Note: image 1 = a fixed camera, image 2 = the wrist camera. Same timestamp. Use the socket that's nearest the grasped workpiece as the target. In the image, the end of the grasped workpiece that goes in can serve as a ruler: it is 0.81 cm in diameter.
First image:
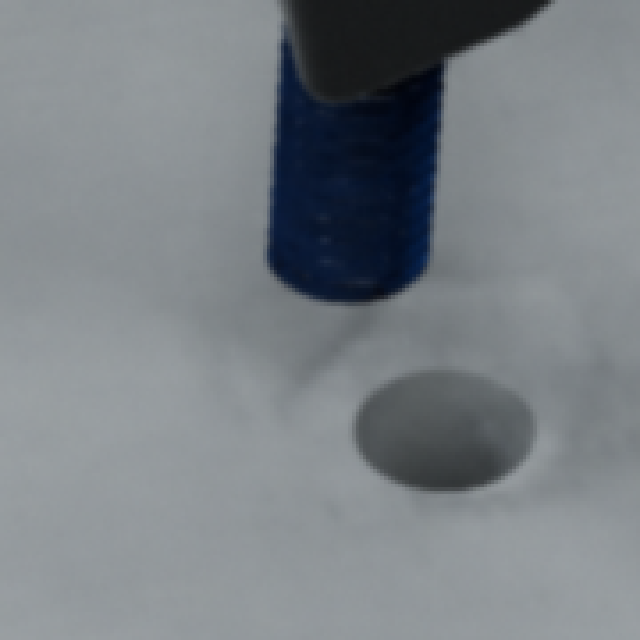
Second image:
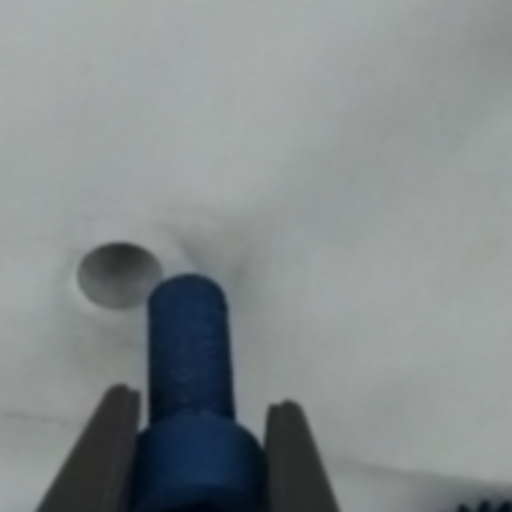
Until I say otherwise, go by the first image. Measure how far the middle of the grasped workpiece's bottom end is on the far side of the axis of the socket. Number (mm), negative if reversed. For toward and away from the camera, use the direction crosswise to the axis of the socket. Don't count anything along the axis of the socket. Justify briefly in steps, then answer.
The first image: leading end at [347, 255], socket at [444, 427]
The second image: leading end at [187, 303], socket at [120, 278]
Let g be the gap along the axis, d the offset away from the first image's camera, and s the offset to the right in the first image
s ≈ -4.8 mm
In the first image it looks 8.6 mm out along the axis: 0.74 g + 0.67 d = 8.6
In the second image it looks 6.8 mm across the axis (right is positive): 0.92 d - 0.4 s = 6.8
Solving: g = 6.8 mm, d = 5.3 mm
Answer: 5.3
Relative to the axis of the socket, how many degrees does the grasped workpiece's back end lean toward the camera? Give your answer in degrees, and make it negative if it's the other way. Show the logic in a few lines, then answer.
If it were straight, the grasped workpiece would be seen about 49° from end-on
It's seen about 51° from end-on
Its back end leans 51 - 49 = 2° away from the camera, so its leading end points toward the camera
Answer: -2
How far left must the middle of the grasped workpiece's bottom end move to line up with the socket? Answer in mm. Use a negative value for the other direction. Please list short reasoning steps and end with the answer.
Leading end at [347, 255], socket at [444, 427]
Gap along the axis ≈ 6.8 mm
Pushed straight in, it lands at [348, 356]
Its miss has a component of 96.2 px left
Scale that way ≈ 20.0 px/mm
Offset = 96.2 / 20.0 = 4.8 mm
Answer: -4.8
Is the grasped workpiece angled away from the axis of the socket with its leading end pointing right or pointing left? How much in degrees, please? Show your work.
Leading end at [347, 255]
10 mm back along its center line: [360, 97]
If it were straight, that would be at [347, 101]
The difference has a component of 13.2 px right
At about 20.4 px/mm, that's 13.2 / 20.4 = 0.6 mm
Its back end leans asin(0.6 / 10) = 3° that way, so its leading end points left
Answer: left, 3°
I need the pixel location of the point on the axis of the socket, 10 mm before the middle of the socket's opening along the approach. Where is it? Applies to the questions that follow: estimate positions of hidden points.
[445, 277]
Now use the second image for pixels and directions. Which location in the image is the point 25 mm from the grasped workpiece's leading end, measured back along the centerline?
[195, 500]
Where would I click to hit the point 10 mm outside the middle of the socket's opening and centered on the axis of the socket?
[118, 340]
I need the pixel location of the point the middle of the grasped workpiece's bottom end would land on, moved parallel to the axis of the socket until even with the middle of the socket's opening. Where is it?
[186, 262]
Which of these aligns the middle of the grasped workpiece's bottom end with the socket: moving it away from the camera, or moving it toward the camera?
away
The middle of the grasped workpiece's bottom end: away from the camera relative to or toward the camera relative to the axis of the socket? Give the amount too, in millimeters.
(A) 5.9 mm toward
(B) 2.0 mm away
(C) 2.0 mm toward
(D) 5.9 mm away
C
